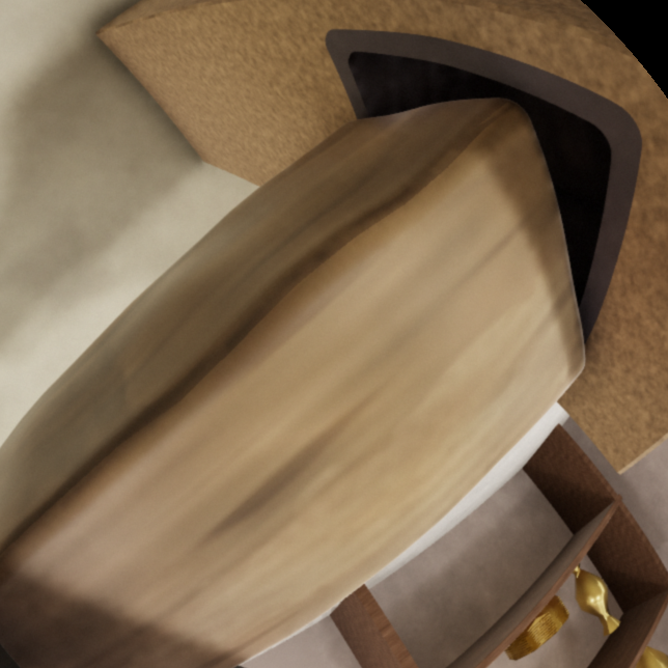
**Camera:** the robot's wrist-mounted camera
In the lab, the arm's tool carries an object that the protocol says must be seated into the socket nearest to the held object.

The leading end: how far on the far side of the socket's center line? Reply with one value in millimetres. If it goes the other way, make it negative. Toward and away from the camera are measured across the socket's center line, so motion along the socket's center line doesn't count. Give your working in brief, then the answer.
Leading end at (481, 227), socket at (477, 206)
Gap along the axis ≈ 0.6 mm
Pushed straight in, it lands at (483, 225)
Its miss has a component of 7.7 px away from the camera
Scale that way ≈ 4.14 px/mm
Offset = 7.7 / 4.14 = 1.9 mm
Answer: +1.9

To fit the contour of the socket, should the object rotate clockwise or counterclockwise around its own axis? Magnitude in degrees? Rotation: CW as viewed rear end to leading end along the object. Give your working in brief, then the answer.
Across its leading end, its midline runs from (420, 102) to (512, 327)
Matched to the socket, that would run from (470, 108) to (479, 306)
So it's rolled about 23° counterclockwise
Answer: Clockwise, 23°

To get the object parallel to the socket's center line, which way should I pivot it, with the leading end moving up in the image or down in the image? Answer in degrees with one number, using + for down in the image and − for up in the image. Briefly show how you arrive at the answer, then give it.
Leading end at (481, 227)
50 mm back along its center line: (198, 480)
If it were straight, that would be at (198, 478)
The difference has a component of 2.1 px down in the image
At about 8.18 px/mm, that's 2.1 / 8.18 = 0.3 mm
Its rear end leans asin(0.3 / 50) = 0° that way
Answer: 0

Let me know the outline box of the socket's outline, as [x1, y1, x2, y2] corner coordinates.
[340, 45, 619, 364]

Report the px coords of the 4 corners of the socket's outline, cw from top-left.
(340, 45), (619, 135), (556, 364), (404, 245)

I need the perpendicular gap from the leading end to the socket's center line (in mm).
2.9 mm
